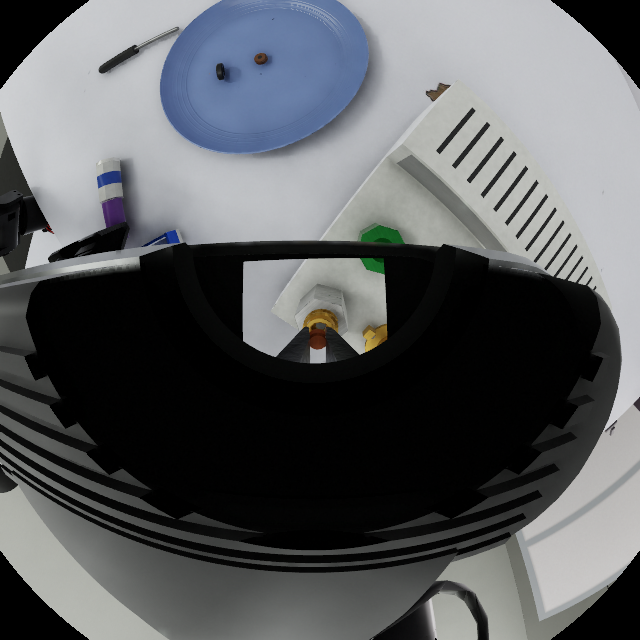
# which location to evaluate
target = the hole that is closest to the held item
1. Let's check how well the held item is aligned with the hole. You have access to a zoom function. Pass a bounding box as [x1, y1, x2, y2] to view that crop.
[280, 280, 380, 380]
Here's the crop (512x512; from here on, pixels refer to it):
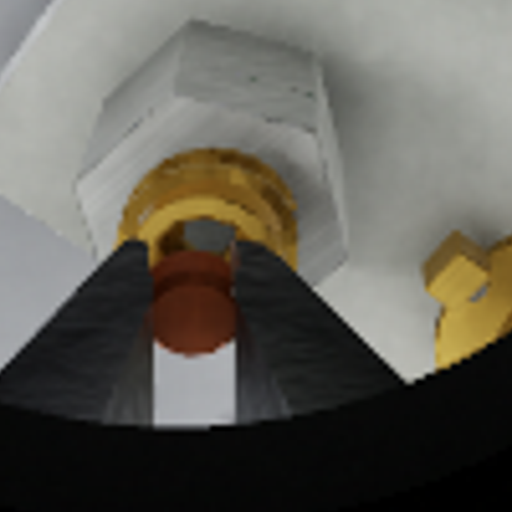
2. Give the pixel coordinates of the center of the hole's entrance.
(204, 267)
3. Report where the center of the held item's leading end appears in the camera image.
(192, 287)
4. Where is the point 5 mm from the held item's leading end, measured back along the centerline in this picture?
(192, 311)
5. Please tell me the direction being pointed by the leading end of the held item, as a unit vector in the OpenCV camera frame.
[-0.02, -0.50, 0.87]
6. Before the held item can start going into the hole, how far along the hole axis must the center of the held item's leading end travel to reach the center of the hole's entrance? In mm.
12.4 mm
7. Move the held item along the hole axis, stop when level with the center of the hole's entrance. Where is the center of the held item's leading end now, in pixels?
(199, 240)
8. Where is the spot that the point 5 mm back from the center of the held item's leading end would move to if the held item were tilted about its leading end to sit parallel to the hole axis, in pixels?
(189, 308)
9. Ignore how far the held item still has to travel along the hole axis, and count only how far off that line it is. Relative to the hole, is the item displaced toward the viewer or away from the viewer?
Toward the viewer
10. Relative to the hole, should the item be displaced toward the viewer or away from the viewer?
Away from the viewer
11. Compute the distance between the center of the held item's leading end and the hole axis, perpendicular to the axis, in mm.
4.0
